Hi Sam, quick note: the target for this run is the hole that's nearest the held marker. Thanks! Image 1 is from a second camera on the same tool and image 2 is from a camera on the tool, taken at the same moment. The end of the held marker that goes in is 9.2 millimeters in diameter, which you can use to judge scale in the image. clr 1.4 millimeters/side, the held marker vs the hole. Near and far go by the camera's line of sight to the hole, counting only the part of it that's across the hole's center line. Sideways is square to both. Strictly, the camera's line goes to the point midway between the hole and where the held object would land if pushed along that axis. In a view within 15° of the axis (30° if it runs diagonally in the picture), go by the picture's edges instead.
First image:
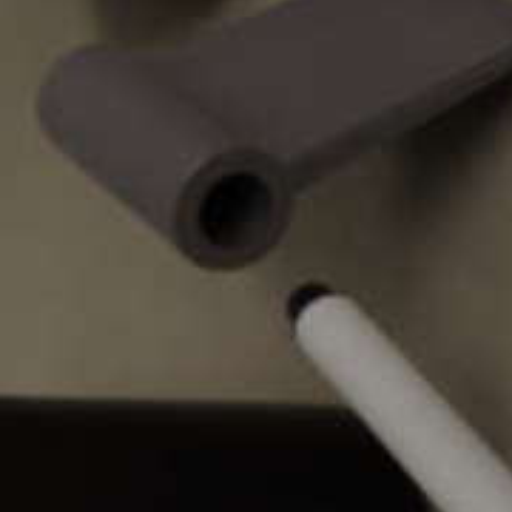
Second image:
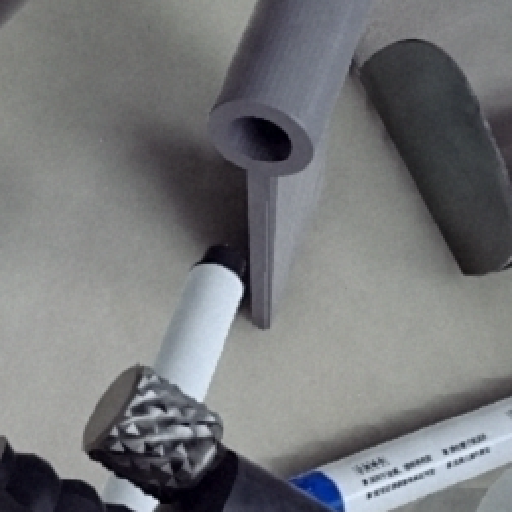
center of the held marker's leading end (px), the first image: (309,305)
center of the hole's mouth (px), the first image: (235,211)
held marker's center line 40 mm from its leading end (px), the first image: (457,470)
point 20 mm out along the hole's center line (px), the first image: (313,271)
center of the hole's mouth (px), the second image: (259,139)
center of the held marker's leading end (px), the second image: (224,259)
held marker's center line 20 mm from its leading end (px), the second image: (189,351)
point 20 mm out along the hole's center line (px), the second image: (223,229)
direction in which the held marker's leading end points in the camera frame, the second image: [0.30, -0.77, 0.56]
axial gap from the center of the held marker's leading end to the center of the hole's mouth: 30 mm
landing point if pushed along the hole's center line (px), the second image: (279,121)
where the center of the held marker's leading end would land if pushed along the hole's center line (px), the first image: (191,210)
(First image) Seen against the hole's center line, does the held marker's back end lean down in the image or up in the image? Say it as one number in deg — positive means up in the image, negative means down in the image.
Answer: -6
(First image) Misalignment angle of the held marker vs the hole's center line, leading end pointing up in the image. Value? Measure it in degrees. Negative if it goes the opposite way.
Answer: 6
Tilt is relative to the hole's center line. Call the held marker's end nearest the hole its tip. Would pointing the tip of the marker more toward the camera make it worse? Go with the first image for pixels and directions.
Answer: No
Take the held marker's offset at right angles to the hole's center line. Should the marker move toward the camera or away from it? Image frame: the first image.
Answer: away
